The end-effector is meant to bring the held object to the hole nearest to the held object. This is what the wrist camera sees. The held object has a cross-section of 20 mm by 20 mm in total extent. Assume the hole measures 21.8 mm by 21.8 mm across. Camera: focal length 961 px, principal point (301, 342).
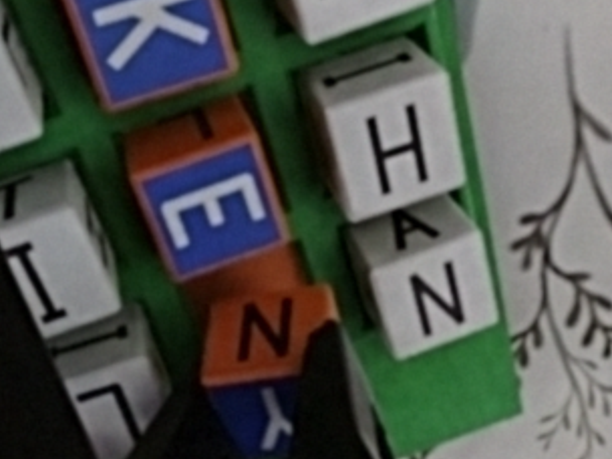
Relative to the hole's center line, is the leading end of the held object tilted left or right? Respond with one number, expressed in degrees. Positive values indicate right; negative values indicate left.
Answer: 18
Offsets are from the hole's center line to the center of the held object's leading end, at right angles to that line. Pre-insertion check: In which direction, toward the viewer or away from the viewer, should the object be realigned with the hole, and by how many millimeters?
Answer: Away from the viewer, 3.0 mm
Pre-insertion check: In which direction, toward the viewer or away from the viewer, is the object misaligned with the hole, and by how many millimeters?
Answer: Toward the viewer, 3.0 mm
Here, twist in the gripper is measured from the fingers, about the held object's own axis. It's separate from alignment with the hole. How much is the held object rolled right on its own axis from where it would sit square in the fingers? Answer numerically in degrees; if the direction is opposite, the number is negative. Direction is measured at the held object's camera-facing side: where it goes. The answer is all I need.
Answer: 8
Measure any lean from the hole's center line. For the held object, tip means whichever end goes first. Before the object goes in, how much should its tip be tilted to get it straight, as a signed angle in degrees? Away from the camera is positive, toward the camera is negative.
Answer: +5°
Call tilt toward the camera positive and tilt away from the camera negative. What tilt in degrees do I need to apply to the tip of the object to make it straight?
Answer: -5°
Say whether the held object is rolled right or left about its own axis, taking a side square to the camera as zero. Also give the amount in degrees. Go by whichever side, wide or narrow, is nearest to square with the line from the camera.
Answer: Left, 17 degrees
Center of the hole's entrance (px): (256, 315)
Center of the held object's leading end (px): (284, 332)
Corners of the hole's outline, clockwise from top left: (174, 286), (299, 240), (332, 342), (217, 385)
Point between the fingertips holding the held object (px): (278, 369)
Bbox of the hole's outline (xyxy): [174, 240, 332, 385]
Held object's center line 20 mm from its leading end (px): (277, 418)
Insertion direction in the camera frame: [-0.23, -0.53, 0.82]
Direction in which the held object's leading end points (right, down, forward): [0.04, -0.68, 0.73]
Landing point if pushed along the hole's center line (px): (269, 296)
